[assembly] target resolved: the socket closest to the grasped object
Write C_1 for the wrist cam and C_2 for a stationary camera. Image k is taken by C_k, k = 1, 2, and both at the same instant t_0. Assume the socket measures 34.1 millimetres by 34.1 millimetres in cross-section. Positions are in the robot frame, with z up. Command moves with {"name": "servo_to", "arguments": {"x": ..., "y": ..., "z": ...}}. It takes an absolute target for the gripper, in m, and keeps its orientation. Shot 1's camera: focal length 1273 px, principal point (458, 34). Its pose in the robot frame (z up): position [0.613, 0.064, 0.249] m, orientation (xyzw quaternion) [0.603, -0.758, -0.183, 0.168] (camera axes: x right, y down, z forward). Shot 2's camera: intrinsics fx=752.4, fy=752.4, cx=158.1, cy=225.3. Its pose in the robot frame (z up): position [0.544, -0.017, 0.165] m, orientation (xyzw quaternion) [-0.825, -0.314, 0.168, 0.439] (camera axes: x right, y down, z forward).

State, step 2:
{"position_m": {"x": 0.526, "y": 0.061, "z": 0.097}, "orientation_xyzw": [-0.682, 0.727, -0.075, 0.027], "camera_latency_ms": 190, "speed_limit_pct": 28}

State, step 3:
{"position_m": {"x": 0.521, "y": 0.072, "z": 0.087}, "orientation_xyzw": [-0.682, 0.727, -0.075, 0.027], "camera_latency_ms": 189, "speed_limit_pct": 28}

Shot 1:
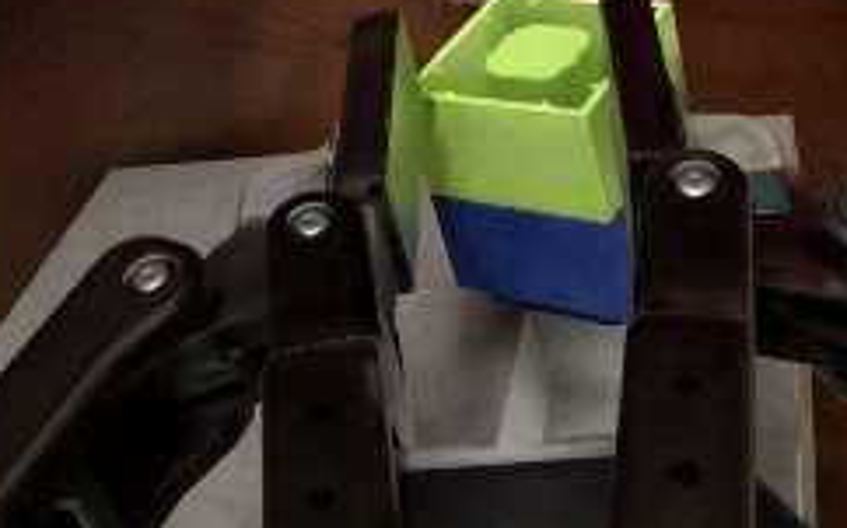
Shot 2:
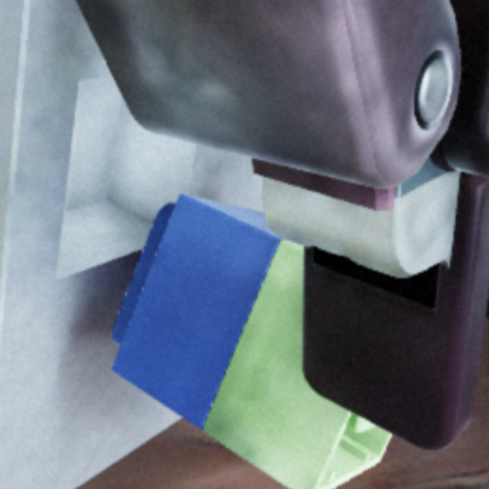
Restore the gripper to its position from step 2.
{"name": "servo_to", "arguments": {"x": 0.526, "y": 0.061, "z": 0.097}}
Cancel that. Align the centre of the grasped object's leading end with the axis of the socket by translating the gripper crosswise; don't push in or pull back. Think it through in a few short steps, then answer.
Now at {"x": 0.521, "y": 0.072, "z": 0.087}
Move by {"x": 0.000, "y": 0.000, "z": 0.019}
x: 0.521 + 0.000 = 0.521
y: 0.072 + 0.000 = 0.072
z: 0.087 + 0.019 = 0.106
Final answer: {"name": "servo_to", "arguments": {"x": 0.521, "y": 0.072, "z": 0.106}}
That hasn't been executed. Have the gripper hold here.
{"name": "servo_to", "arguments": {"x": 0.521, "y": 0.072, "z": 0.087}}
